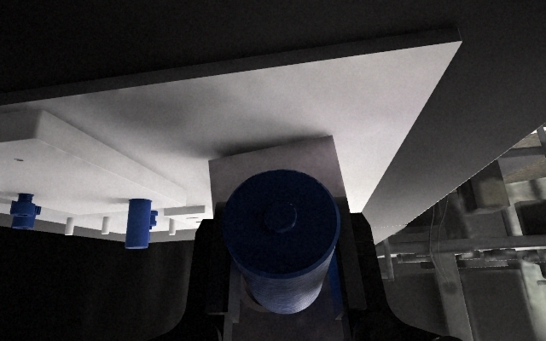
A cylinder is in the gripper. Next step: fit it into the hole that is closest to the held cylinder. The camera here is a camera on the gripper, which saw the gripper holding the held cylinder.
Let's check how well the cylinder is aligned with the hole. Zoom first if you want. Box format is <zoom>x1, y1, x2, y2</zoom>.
<zoom>210, 131, 420, 341</zoom>
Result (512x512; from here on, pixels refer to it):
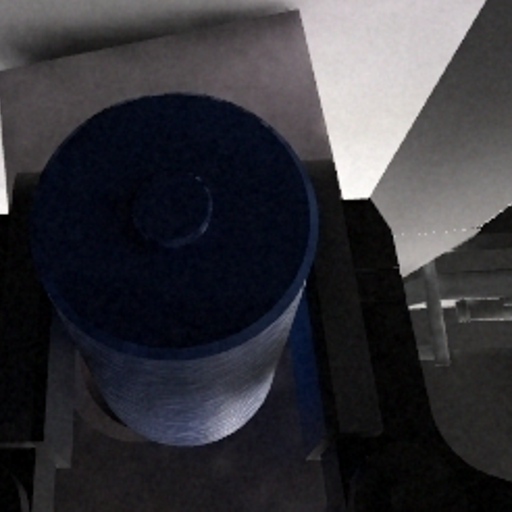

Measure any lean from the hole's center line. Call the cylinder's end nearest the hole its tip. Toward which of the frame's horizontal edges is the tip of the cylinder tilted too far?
Toward the bottom edge

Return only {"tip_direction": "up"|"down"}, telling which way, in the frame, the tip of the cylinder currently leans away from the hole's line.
{"tip_direction": "down"}

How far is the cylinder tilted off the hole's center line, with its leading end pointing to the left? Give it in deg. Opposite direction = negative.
6.3

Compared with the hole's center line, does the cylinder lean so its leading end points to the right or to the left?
left

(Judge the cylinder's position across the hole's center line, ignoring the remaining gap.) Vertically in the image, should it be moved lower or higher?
Lower

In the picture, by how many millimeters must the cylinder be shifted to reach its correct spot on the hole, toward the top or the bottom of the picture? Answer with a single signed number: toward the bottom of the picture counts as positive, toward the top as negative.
+1.6 mm
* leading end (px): (183, 347)
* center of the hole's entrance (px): (137, 353)
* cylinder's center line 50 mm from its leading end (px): (174, 242)
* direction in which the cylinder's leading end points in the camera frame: [0.05, 0.54, 0.84]
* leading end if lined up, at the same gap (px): (114, 355)
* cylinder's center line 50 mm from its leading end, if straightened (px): (127, 352)
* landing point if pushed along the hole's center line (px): (197, 345)
